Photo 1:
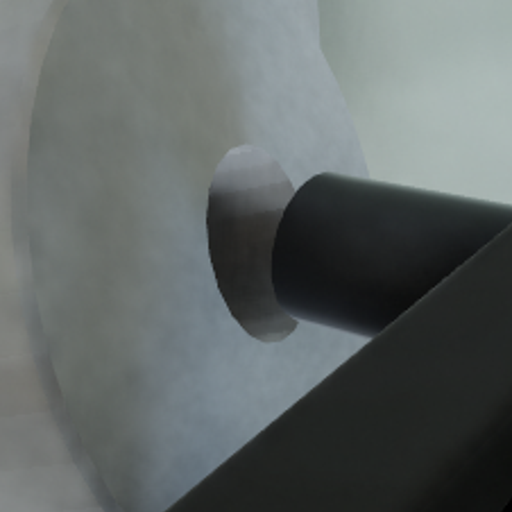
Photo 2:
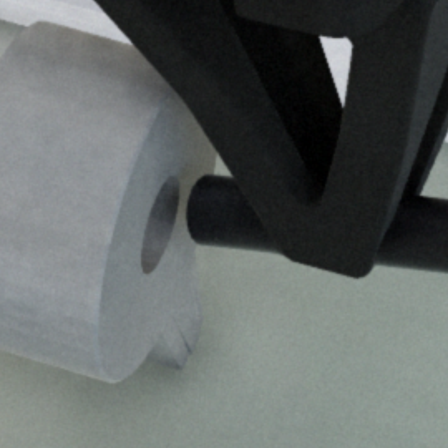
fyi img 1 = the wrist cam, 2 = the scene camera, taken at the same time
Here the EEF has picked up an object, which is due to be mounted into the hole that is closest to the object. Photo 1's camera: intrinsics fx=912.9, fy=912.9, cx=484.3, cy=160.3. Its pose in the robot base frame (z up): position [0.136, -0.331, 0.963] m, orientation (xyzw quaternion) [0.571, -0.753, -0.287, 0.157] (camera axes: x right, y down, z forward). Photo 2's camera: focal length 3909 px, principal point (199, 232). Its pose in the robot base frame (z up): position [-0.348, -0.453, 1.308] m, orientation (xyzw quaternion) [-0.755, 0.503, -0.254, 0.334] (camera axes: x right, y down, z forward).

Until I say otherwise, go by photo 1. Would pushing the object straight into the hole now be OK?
No. Swing the object's rear end 19 degrees up in the image and 10 degrees away from the camera, pivoting on its leading end. Move the object 4 mm away from the camera. Then push it straight in.
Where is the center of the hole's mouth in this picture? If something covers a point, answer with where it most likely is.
(263, 242)
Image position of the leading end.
(319, 246)
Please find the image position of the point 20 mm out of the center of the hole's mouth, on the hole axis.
(497, 200)
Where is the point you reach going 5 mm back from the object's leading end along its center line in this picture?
(375, 258)
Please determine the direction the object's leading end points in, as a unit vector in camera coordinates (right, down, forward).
[-0.90, -0.15, 0.41]
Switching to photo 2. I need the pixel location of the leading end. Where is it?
(206, 210)
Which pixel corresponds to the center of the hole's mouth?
(160, 224)
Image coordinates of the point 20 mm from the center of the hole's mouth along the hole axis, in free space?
(279, 259)
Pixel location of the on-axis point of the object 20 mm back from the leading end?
(314, 222)
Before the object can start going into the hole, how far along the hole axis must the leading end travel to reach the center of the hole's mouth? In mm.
7 mm
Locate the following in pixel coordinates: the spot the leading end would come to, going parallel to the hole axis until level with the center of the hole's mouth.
(165, 198)
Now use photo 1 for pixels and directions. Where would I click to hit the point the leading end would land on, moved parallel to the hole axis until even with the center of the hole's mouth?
(238, 260)
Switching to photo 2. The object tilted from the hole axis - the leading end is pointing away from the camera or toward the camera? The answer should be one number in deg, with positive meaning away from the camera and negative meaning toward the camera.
19
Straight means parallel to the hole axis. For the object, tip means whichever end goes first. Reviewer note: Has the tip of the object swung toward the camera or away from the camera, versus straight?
The tip has swung 19° away from the camera.
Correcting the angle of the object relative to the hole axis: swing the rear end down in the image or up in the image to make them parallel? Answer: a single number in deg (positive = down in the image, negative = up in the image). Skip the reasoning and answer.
8
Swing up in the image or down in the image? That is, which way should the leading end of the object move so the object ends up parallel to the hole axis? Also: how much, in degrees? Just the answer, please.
8 degrees up
